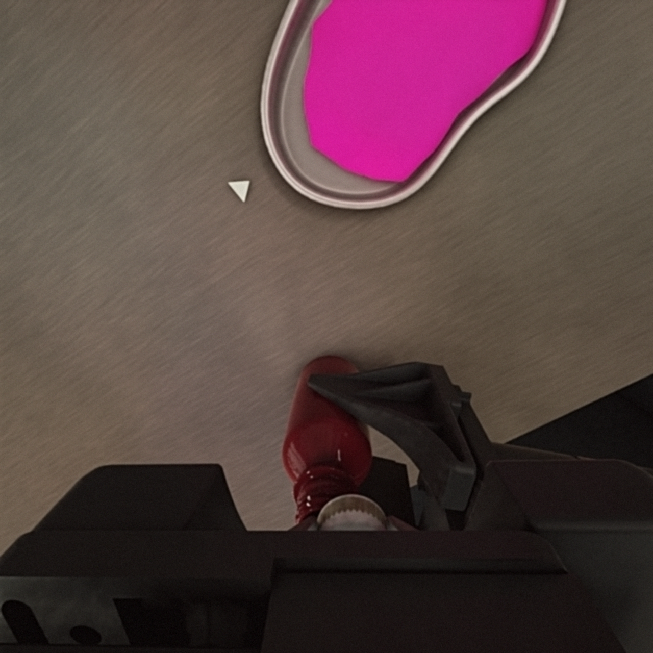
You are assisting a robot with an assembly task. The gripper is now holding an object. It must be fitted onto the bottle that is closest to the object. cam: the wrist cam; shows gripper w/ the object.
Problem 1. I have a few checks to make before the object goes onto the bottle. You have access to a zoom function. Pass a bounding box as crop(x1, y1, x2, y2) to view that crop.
crop(270, 420, 470, 620)
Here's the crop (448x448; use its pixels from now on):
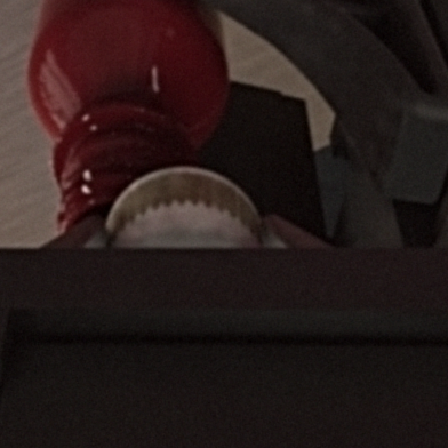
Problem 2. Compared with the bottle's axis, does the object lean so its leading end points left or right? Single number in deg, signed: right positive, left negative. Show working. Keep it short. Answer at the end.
Leading end at (183, 240)
10 mm back along its center line: (186, 278)
If it were straight, that would be at (185, 288)
The difference has a component of 0.2 px right
At about 5.6 px/mm, that's 0.2 / 5.6 = 0.0 mm
Its rear end leans asin(0.0 / 10) = 0° that way
Answer: 0
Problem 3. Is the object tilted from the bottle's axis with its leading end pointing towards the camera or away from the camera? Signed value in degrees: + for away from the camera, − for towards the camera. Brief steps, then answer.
Leading end at (183, 240)
10 mm back along its center line: (186, 278)
If it were straight, that would be at (185, 288)
The difference has a component of 8.6 px towards the camera
At about 4.13 px/mm, that's 8.6 / 4.13 = 2.1 mm
Its rear end leans asin(2.1 / 10) = 12° that way, so its leading end points away from the camera
Answer: 12
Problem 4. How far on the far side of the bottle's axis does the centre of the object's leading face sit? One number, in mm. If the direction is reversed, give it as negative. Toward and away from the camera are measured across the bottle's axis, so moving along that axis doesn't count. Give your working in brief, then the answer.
Leading end at (183, 240), bottle at (120, 242)
Gap along the axis ≈ 6.8 mm
Pushed straight on, it lands at (182, 210)
Its miss has a component of 33.1 px towards the camera
Scale that way ≈ 3.78 px/mm
Offset = 33.1 / 3.78 = 8.8 mm
Answer: -8.8
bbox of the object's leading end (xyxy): [105, 166, 262, 311]
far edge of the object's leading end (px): (183, 312)
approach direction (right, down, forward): [0.03, -0.32, 0.95]
